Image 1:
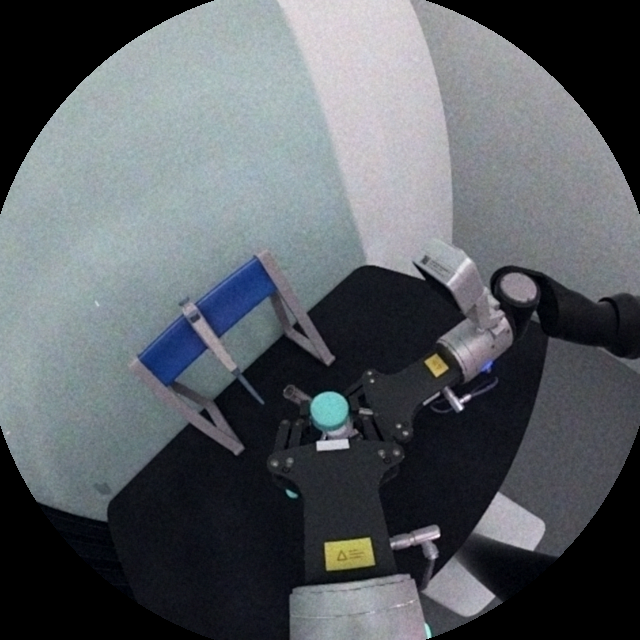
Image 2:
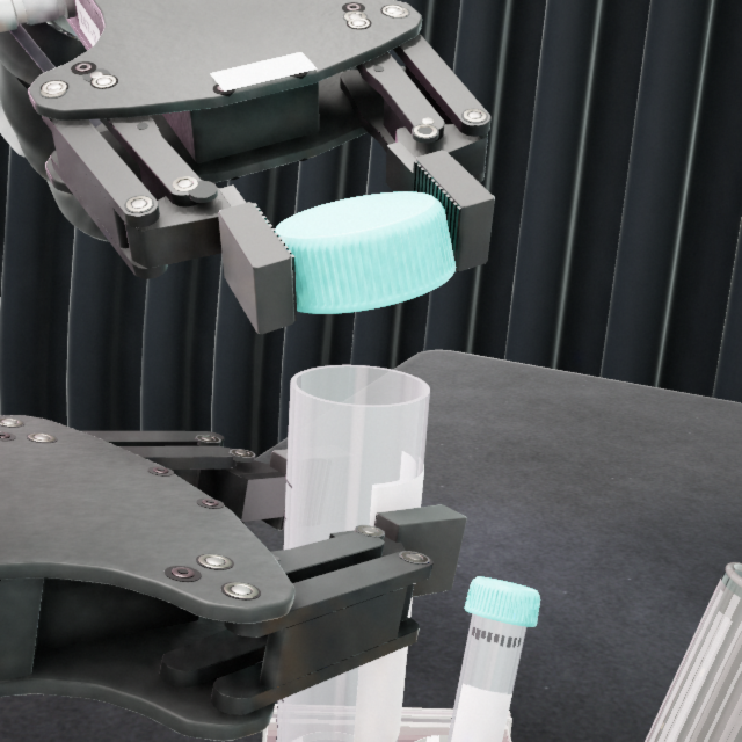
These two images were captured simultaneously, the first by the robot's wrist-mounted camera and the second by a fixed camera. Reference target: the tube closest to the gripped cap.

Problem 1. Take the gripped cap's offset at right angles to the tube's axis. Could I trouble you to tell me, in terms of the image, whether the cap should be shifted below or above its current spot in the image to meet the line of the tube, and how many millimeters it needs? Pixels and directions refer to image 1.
Below, 1.7 mm

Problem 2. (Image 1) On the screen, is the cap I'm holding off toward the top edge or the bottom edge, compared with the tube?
top

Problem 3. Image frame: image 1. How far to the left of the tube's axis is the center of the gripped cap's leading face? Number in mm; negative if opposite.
-0.3

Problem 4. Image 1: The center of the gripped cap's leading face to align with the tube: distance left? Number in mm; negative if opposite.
0.3

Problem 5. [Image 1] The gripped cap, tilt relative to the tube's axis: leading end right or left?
Left

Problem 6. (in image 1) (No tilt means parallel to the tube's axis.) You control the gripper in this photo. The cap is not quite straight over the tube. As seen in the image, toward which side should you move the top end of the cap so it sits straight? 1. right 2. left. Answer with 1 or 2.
2
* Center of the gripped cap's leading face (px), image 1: (329, 413)
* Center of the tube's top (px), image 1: (334, 422)
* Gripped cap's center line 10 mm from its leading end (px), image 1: (329, 410)
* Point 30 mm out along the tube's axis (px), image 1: (326, 412)
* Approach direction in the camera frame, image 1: [0.28, 0.67, 0.68]
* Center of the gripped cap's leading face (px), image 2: (368, 283)
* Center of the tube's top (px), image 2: (360, 384)
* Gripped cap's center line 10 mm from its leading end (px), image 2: (358, 233)
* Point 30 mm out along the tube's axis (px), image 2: (369, 235)
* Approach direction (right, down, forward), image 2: [-0.06, 0.96, 0.29]
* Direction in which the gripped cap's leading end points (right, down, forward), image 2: [0.18, 0.92, 0.35]
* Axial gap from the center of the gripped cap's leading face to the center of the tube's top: 21.1 mm
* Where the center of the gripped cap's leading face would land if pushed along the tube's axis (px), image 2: (362, 386)
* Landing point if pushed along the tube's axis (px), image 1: (334, 421)
